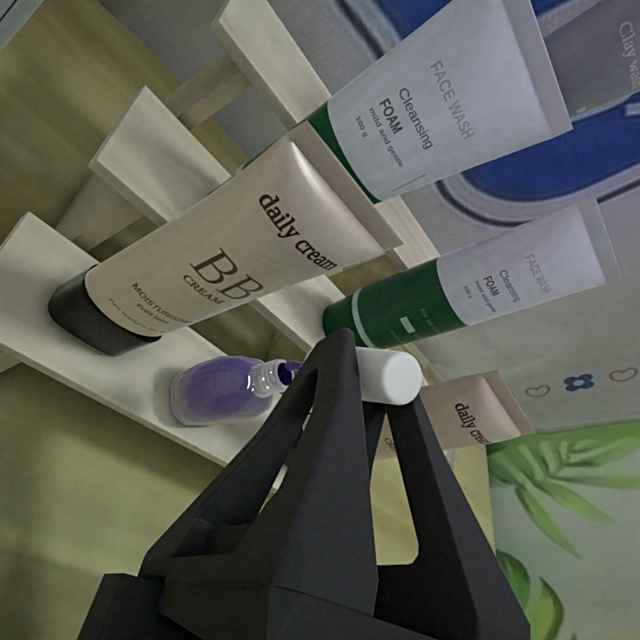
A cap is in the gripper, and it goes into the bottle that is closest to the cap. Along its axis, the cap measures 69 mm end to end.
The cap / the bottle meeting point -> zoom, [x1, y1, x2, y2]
[240, 320, 340, 420]
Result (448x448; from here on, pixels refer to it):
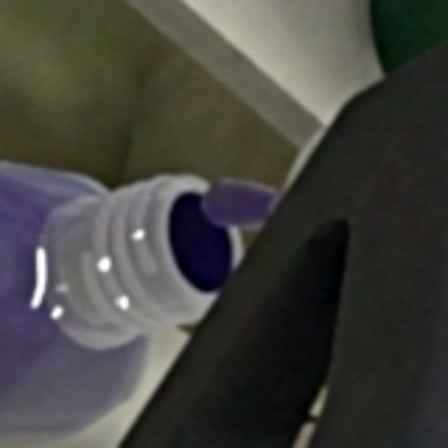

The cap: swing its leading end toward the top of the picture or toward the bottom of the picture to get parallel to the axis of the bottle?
down

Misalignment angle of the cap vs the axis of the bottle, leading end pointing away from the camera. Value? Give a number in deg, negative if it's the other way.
+29

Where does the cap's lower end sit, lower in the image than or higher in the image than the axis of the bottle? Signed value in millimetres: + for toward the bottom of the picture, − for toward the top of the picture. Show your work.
Leading end at (216, 201), bottle at (201, 241)
Gap along the axis ≈ 2.7 mm
Pushed straight in, it lands at (192, 209)
Its miss has a component of 33.8 px toward the top of the picture
Scale that way ≈ 11.57 px/mm
Offset = 33.8 / 11.57 = 2.9 mm
Final answer: -2.9

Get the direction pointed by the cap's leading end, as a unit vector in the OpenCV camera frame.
[-0.50, 0.03, 0.87]

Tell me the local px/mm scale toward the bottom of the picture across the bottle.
11.6

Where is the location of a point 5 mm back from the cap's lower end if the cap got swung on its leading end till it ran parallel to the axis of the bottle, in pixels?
(262, 188)
